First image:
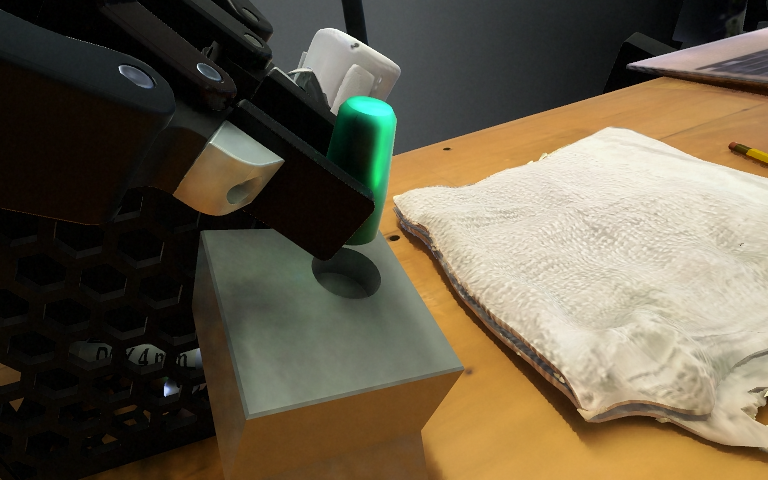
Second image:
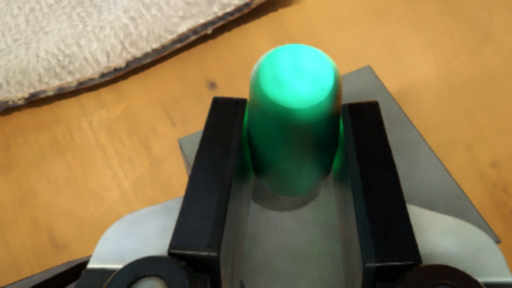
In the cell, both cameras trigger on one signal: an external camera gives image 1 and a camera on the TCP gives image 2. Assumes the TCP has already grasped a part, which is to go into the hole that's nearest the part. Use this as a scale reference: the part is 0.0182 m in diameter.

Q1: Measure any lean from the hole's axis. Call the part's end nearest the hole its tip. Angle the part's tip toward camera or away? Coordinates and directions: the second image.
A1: toward
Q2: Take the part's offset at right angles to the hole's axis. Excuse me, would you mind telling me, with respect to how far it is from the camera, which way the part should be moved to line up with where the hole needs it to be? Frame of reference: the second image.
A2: Farther from the camera
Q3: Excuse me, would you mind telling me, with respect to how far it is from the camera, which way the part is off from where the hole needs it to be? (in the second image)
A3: Too near the camera
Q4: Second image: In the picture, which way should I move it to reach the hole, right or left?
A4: left
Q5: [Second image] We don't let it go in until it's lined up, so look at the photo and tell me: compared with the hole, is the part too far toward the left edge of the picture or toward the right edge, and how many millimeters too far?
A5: Toward the right edge, 1.7 mm
